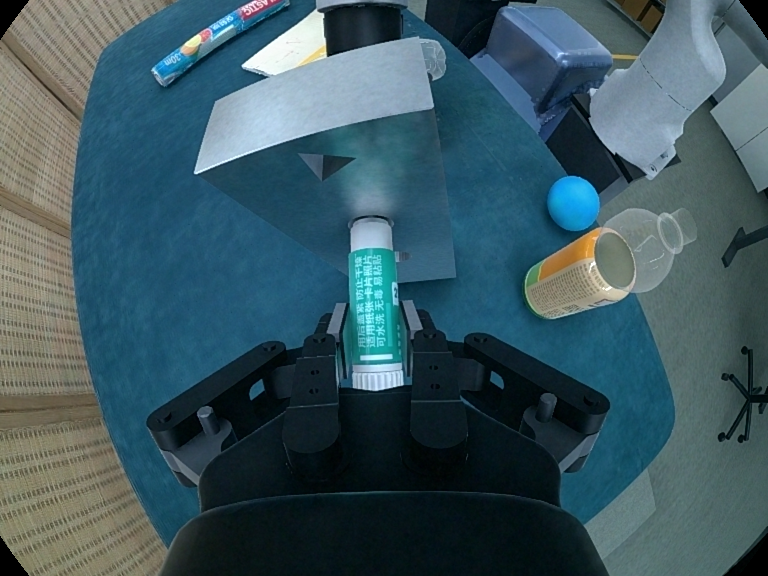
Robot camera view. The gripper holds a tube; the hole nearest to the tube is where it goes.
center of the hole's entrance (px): (370, 225)
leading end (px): (370, 224)
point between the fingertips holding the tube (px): (375, 325)
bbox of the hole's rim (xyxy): [347, 215, 393, 233]
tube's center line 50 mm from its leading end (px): (374, 319)
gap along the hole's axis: 1.5 mm
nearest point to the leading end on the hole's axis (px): (370, 227)
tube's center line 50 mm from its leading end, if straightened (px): (374, 319)
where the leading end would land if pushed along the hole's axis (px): (370, 222)
